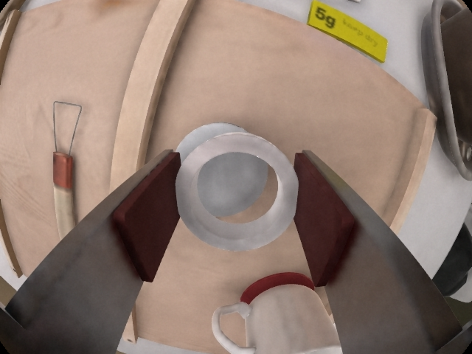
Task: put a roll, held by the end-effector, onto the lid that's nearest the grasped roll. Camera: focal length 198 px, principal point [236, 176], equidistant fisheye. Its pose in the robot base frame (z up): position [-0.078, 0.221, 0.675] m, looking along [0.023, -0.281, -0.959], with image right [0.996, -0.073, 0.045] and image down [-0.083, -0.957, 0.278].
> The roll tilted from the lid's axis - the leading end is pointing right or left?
right
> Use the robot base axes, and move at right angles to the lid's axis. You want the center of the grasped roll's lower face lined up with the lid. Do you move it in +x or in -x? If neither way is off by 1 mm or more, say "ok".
-x
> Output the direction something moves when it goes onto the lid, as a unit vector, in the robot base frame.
[0.00, 0.00, -1.00]
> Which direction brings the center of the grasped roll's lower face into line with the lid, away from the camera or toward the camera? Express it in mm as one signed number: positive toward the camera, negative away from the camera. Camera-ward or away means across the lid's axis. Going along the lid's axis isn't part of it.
1.5
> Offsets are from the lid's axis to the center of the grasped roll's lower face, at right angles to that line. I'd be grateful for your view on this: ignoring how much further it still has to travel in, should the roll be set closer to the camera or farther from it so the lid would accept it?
closer
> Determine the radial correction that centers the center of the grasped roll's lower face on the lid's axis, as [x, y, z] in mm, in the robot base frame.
[-7.8, 2.0, 0.0]
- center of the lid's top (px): [219, 173]
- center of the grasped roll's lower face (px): [237, 187]
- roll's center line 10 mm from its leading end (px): [236, 196]
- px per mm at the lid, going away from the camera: 2.0
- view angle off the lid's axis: 15°
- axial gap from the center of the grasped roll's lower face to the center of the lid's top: 17.6 mm
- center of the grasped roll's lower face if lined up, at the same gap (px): [217, 184]
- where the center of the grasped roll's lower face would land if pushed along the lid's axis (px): [235, 175]
